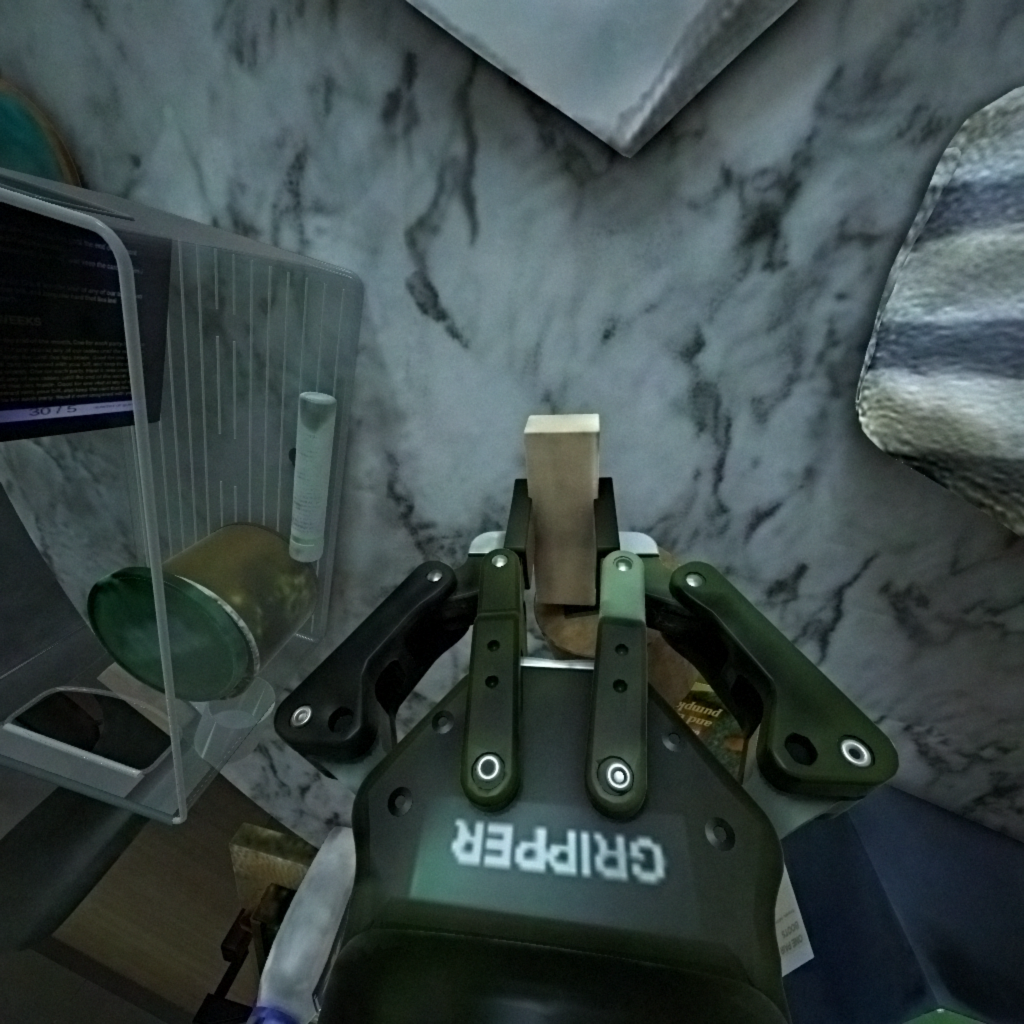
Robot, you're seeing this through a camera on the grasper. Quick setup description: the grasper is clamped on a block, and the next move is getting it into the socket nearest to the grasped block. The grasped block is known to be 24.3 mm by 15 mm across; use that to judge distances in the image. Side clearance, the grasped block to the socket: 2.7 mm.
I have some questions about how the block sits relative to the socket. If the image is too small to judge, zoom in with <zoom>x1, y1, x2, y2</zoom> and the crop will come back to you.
<zoom>460, 390, 730, 660</zoom>
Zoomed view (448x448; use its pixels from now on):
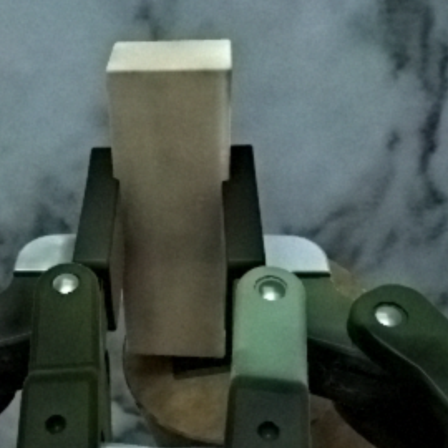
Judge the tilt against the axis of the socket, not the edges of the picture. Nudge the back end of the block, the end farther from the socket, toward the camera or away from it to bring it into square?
Toward the camera
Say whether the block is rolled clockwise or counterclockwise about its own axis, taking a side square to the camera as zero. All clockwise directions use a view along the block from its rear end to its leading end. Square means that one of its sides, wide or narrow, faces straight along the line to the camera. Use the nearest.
Clockwise
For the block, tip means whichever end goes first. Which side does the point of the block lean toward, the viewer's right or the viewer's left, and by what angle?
The viewer's left, 15.2°
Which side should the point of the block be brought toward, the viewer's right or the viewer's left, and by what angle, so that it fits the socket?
The viewer's right, 15.2°
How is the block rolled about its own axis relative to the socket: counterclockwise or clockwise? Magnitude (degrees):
Clockwise, 1.9 deg
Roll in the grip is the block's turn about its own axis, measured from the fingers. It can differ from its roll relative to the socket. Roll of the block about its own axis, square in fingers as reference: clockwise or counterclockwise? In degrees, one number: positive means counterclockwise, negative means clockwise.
-1.8
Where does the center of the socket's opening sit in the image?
(242, 331)
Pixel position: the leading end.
(176, 336)
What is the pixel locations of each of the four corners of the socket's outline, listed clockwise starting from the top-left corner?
(185, 311), (295, 292), (306, 353), (186, 370)
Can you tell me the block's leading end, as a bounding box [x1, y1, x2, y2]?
[126, 314, 224, 359]
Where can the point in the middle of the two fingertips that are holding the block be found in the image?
(172, 179)
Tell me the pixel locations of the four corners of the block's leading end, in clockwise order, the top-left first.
(132, 314), (224, 318), (224, 359), (126, 354)
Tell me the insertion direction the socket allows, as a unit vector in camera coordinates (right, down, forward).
[0.34, 0.76, 0.56]
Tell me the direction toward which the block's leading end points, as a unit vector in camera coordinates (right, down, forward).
[0.08, 0.84, 0.54]
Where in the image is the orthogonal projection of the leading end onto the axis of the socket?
(237, 316)
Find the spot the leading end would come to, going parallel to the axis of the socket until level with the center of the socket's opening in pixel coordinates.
(182, 350)
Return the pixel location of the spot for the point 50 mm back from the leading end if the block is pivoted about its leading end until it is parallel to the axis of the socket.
(115, 186)
